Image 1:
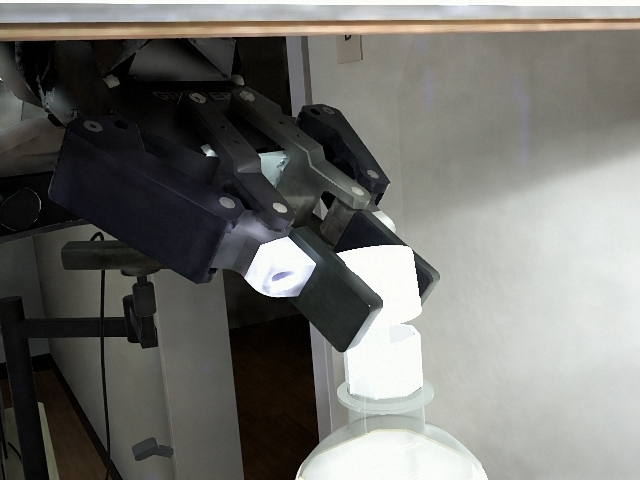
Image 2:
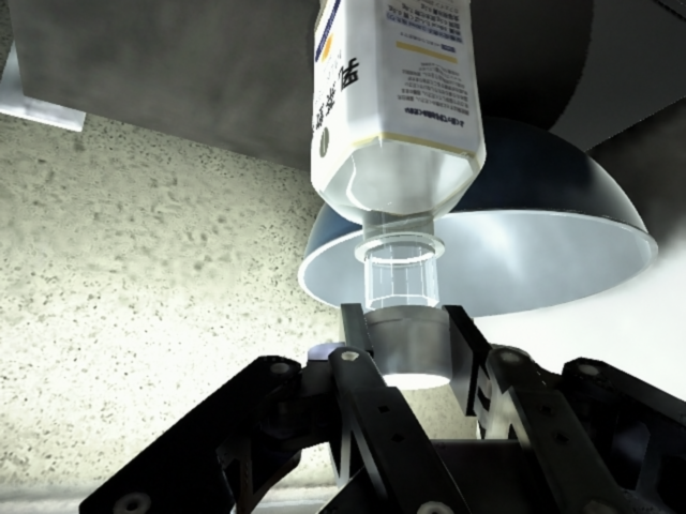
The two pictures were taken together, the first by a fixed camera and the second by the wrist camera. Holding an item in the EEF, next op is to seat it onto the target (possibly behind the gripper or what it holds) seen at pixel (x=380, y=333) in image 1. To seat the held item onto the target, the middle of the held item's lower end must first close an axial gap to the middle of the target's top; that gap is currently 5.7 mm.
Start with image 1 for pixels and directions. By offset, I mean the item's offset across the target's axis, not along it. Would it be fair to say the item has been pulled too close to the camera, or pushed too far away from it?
pushed
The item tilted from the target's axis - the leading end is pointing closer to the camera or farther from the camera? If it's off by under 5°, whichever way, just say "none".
none
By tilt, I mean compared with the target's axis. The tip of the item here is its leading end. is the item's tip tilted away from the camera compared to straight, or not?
no
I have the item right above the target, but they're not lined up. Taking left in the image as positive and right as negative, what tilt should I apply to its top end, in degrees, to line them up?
-4°
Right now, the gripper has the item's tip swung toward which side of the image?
Right
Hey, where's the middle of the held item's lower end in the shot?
(374, 316)
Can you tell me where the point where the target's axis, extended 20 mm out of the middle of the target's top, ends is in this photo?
(376, 275)
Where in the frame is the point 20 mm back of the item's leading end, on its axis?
(366, 257)
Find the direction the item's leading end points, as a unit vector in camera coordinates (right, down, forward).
[0.14, 0.98, 0.13]
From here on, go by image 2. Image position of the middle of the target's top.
(401, 304)
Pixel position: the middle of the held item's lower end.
(403, 319)
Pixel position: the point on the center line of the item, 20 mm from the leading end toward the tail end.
(406, 377)
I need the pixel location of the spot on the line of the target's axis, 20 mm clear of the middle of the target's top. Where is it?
(403, 361)
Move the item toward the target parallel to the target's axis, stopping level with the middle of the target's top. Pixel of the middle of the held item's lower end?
(402, 303)
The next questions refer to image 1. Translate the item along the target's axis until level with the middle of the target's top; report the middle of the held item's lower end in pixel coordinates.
(375, 332)
